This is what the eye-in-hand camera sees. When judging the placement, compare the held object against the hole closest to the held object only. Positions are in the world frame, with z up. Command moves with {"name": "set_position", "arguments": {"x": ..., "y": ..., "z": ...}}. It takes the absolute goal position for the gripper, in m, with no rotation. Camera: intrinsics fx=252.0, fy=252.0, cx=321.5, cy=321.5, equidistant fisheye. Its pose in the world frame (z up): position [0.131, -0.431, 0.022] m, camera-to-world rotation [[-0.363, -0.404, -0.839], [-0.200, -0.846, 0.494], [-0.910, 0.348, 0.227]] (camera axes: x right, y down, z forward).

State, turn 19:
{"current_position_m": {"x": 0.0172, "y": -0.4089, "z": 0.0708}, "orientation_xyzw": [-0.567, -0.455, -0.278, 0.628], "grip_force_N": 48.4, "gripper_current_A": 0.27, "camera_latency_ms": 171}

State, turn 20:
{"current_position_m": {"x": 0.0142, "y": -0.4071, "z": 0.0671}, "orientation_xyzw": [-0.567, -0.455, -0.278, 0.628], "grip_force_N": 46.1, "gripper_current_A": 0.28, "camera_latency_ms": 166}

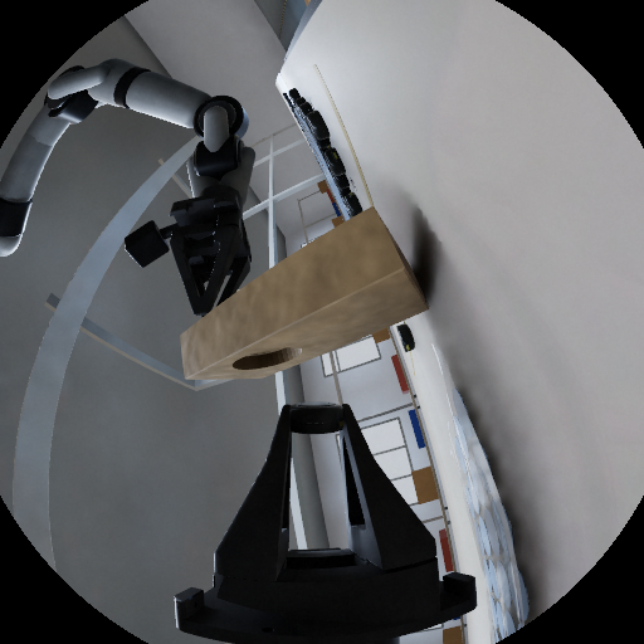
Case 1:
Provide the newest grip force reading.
46.1 N
